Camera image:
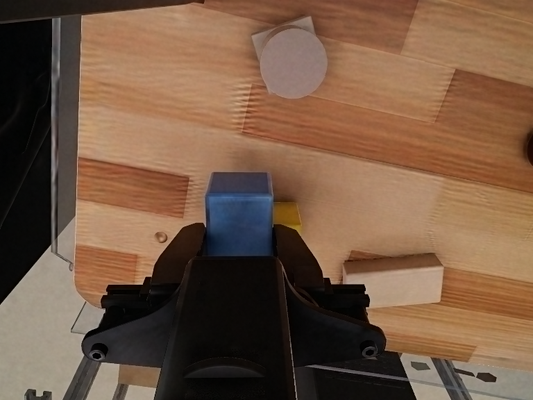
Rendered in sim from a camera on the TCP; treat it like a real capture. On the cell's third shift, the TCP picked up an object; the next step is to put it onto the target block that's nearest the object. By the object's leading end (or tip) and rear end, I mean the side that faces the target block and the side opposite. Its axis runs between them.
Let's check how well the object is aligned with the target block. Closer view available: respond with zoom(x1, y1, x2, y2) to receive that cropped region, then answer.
zoom(80, 70, 320, 310)
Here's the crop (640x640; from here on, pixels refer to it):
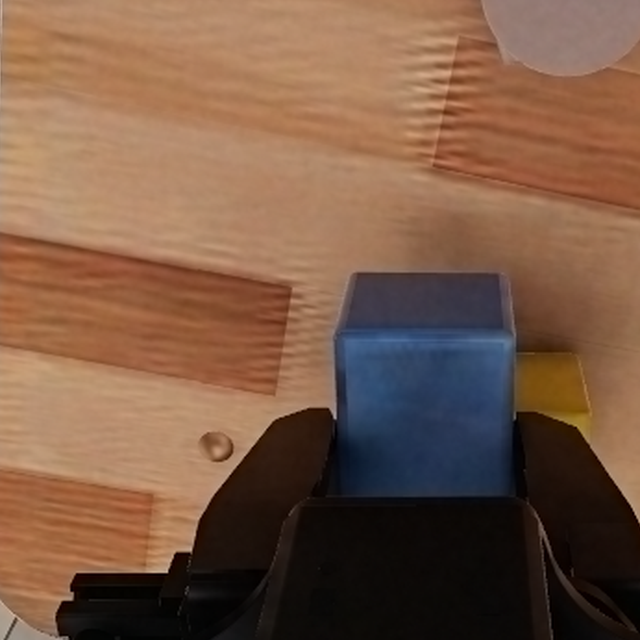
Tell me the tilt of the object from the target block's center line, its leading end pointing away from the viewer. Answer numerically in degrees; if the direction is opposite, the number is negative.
0
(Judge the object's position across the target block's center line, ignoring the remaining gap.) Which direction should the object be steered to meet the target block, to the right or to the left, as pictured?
It should be steered to the right.
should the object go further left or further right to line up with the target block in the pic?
further right
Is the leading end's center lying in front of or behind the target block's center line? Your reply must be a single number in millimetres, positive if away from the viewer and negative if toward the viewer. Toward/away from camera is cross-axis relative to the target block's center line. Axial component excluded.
-21.1
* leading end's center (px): (429, 416)
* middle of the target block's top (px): (518, 475)
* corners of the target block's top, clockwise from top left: (450, 410), (591, 412), (583, 536), (449, 535)
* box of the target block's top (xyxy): [449, 410, 591, 536]
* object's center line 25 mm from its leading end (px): (425, 486)
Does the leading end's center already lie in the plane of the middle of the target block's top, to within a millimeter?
no
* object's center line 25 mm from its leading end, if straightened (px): (424, 486)
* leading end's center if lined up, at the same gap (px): (521, 507)
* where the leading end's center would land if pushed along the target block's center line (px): (431, 387)
